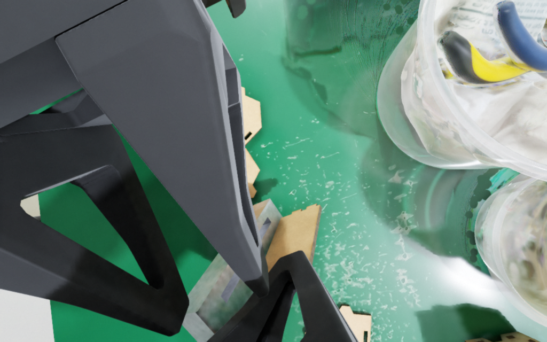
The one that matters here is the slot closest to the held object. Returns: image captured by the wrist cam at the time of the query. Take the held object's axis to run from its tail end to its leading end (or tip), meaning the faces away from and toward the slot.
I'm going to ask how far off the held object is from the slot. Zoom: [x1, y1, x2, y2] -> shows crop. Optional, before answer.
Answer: [180, 172, 350, 342]
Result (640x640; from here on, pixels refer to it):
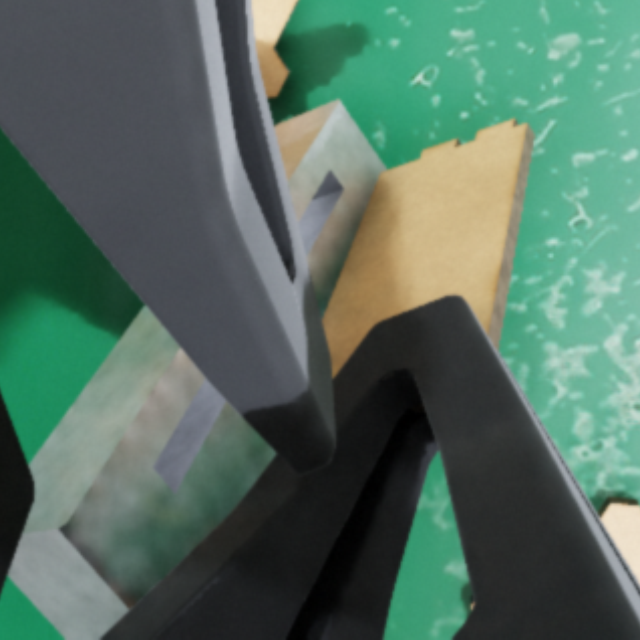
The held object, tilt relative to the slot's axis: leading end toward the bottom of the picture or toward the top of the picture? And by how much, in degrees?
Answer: 0 degrees
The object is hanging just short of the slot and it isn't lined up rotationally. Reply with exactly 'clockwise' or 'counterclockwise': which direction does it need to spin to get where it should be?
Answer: clockwise
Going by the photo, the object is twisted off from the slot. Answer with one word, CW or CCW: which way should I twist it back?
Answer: CW
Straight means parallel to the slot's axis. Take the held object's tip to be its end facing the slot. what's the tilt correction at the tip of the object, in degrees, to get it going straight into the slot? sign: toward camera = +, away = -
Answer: -4°
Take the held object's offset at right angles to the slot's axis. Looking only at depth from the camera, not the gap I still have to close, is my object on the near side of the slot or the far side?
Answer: It's on the far side.
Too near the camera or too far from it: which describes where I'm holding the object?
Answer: Too far from it.
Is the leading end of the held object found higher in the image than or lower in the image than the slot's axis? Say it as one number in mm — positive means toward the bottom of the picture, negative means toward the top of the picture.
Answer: -0.2
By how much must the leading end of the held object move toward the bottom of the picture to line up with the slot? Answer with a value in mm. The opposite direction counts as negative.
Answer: 0.2
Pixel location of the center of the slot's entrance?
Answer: x=266, y=301
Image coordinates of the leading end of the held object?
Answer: x=345, y=278
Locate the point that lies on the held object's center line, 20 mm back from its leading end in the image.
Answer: x=449, y=248
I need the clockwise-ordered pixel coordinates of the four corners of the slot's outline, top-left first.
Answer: x=330, y=168, x=344, y=189, x=174, y=494, x=152, y=467
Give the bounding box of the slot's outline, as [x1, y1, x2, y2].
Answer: [152, 168, 344, 494]
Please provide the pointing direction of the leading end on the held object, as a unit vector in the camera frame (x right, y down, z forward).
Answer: [-0.81, 0.37, 0.45]
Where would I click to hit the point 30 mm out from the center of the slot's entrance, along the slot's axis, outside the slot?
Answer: x=428, y=255
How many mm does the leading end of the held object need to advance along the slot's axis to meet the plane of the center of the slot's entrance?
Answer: 2.2 mm
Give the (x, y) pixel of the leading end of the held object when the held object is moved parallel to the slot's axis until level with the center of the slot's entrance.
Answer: x=335, y=281
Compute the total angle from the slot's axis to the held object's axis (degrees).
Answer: 4
